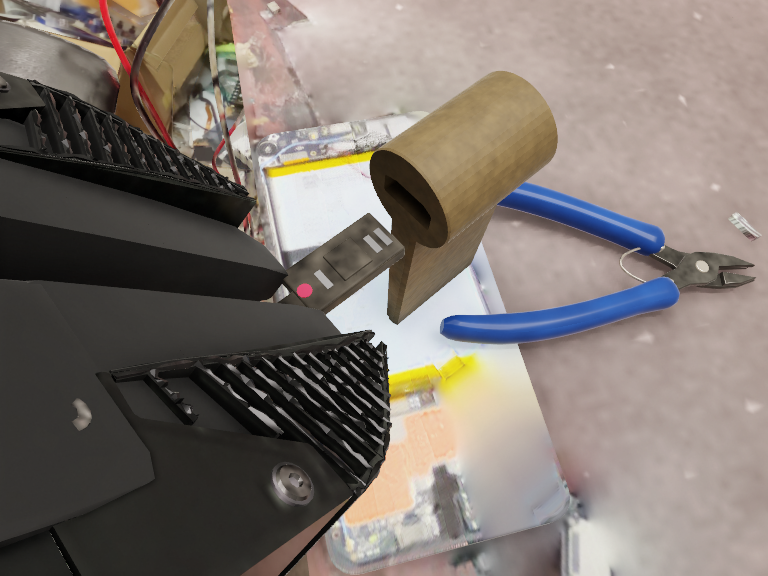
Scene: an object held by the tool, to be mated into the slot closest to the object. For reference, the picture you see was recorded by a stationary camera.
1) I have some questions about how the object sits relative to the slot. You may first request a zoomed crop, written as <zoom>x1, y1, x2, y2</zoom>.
<zoom>220, 110, 490, 380</zoom>
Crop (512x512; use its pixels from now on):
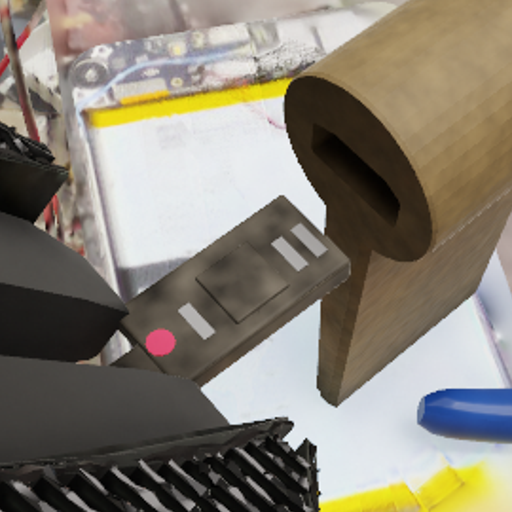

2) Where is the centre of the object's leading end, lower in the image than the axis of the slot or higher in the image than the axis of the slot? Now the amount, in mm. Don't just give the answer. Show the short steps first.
Leading end at (317, 233), slot at (354, 172)
Gap along the axis ≈ 8.7 mm
Pushed straight in, it lands at (368, 194)
Its miss has a component of 26.4 px toward the bottom of the picture
Scale that way ≈ 8.07 px/mm
Offset = 26.4 / 8.07 = 3.3 mm
=> 3.3 mm lower

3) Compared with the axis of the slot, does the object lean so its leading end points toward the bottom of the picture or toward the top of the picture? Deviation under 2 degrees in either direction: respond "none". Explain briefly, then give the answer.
Leading end at (317, 233)
20 mm back along its center line: (187, 327)
If it were straight, that would be at (189, 329)
The difference has a component of 2.7 px toward the top of the picture
At about 8.61 px/mm, that's 2.7 / 8.61 = 0.3 mm
Its tail end leans asin(0.3 / 20) = 1° that way, so its leading end points toward the bottom of the picture
=> none

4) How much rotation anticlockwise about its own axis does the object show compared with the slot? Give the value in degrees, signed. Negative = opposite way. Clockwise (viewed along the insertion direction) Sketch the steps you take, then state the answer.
Across its leading end, its midline runs from (282, 199) to (352, 268)
Matched to the slot, that would run from (282, 198) to (352, 269)
So it's rolled about 2° anticlockwise
=> 2

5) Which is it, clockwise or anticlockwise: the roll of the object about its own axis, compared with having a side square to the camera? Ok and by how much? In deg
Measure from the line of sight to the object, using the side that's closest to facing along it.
25 degrees anticlockwise

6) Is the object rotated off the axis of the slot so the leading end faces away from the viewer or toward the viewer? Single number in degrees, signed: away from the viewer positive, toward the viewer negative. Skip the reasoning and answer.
-1

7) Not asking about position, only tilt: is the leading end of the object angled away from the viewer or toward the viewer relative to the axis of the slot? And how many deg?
1 degree toward

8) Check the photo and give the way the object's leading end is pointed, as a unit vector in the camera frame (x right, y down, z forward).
[0.76, -0.58, 0.30]
